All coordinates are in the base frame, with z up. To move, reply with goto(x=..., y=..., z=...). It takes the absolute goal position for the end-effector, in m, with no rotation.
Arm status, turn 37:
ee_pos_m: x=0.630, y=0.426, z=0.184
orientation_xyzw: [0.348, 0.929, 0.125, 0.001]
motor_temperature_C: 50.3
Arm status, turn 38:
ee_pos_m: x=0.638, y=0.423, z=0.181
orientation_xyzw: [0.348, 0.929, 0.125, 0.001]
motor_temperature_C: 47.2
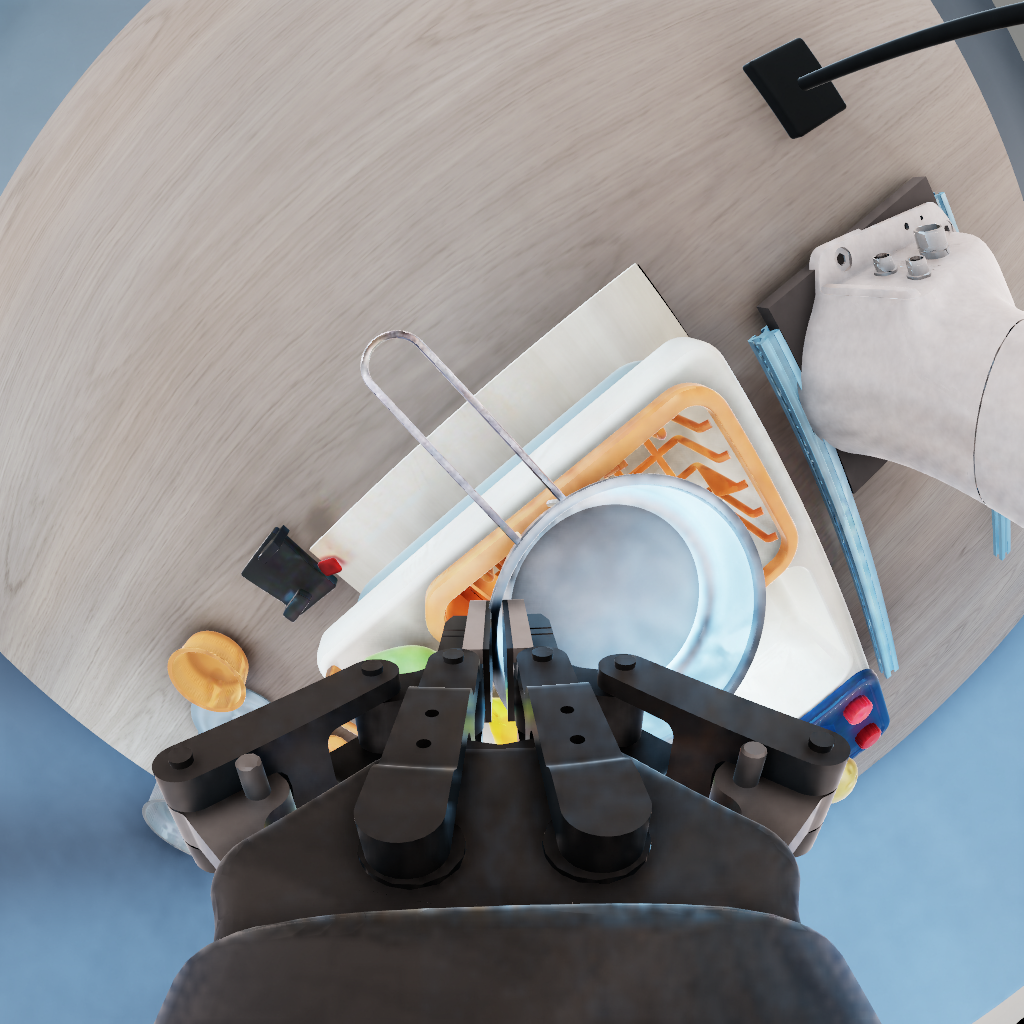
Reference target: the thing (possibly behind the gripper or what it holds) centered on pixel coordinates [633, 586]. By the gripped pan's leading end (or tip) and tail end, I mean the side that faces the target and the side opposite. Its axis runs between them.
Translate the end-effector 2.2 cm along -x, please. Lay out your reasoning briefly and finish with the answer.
Now at x=0.638, y=0.423, z=0.181
Move by x=-0.022, y=0.000, z=0.000
x: 0.638 - 0.022 = 0.616
y: 0.423 + 0.000 = 0.423
z: 0.181 + 0.000 = 0.181
Final answer: goto(x=0.616, y=0.423, z=0.181)
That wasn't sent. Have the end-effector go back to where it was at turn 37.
goto(x=0.630, y=0.426, z=0.184)
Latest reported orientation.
[0.348, 0.929, 0.125, 0.001]
